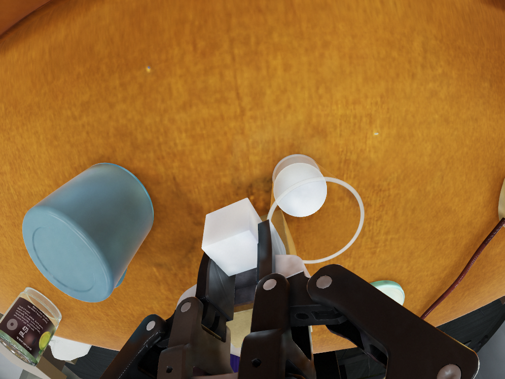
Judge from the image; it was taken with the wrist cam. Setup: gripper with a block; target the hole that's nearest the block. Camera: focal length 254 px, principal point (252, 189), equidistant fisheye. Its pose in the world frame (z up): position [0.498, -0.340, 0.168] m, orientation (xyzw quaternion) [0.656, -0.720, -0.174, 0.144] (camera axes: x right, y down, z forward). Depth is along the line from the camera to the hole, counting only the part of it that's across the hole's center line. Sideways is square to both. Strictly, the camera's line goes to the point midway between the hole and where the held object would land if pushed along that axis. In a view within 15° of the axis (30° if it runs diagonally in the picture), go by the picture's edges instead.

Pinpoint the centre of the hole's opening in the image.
(245, 285)
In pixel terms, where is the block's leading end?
(248, 252)
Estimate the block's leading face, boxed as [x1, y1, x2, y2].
[227, 228, 271, 277]
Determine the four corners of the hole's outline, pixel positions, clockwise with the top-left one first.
(227, 275), (265, 265), (267, 296), (223, 307)
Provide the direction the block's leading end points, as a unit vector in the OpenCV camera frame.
[0.43, 0.74, 0.52]
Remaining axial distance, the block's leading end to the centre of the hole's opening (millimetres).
23.8 mm
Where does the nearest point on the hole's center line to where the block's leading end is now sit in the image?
(228, 257)
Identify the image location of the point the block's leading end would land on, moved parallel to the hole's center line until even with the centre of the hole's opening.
(263, 281)
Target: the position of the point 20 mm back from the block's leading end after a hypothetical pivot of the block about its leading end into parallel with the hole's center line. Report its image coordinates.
(232, 222)
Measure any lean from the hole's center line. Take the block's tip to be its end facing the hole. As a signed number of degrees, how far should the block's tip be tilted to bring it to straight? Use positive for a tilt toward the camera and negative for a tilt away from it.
+7°
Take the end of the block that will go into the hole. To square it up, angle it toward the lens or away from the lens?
Toward the lens
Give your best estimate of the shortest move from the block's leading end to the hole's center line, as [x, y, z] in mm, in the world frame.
[-2.9, 10.7, 0.0]
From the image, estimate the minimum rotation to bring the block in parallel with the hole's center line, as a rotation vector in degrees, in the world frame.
[-2, 8, -4]
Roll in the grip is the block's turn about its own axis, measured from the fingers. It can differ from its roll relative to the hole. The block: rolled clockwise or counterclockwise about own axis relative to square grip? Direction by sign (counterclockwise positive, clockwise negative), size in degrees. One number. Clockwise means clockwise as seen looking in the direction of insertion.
+1
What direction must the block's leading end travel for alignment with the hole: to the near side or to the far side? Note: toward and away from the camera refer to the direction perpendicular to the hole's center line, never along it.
Far side
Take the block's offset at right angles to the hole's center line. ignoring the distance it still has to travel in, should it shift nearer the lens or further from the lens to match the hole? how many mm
further from the lens, 4.1 mm
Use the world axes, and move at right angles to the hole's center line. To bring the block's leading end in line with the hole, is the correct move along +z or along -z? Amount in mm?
0.0 mm
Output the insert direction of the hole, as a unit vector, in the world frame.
[-0.96, -0.27, 0.00]
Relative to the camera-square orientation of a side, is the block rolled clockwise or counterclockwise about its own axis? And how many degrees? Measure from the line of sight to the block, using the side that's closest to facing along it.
Clockwise, 24 degrees
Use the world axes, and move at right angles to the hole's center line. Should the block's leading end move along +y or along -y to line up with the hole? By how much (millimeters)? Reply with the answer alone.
+y, 10.7 mm
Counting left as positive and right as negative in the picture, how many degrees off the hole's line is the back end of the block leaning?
7°
